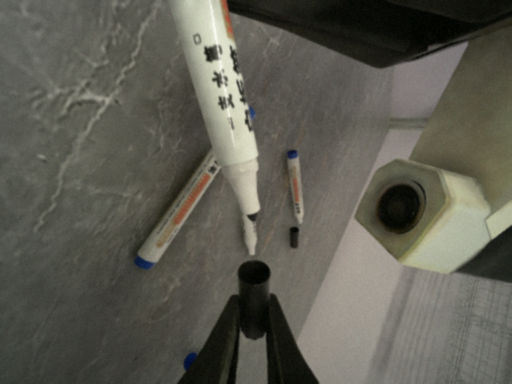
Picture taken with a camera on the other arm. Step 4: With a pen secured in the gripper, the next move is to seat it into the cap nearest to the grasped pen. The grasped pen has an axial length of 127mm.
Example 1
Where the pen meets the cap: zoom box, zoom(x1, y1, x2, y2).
zoom(190, 170, 370, 350)
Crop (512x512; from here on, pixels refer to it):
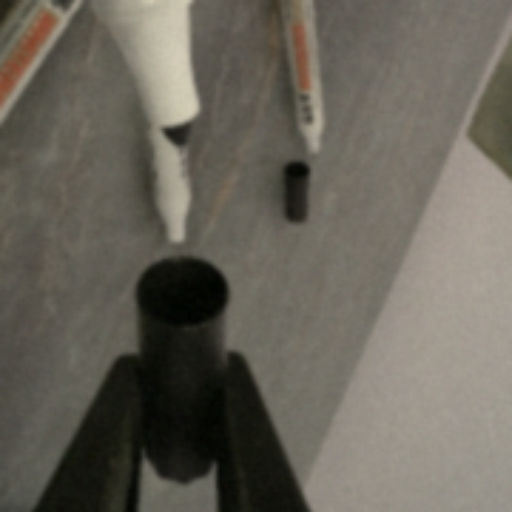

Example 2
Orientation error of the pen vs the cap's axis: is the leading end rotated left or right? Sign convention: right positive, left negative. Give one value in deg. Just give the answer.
12

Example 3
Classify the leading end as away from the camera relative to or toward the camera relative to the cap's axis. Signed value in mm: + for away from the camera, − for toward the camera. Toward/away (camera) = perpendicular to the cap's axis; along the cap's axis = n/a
0.0

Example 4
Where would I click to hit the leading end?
[181, 146]

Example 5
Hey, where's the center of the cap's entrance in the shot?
[182, 289]

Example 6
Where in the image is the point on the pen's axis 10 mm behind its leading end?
[164, 78]

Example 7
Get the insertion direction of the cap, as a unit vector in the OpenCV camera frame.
[0.00, 0.94, 0.35]

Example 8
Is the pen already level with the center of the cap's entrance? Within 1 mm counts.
No

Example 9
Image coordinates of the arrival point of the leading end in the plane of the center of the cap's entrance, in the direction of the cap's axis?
[182, 289]

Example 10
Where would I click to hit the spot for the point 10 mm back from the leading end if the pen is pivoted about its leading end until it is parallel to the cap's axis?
[181, 76]

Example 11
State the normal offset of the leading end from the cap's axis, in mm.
0.0 mm
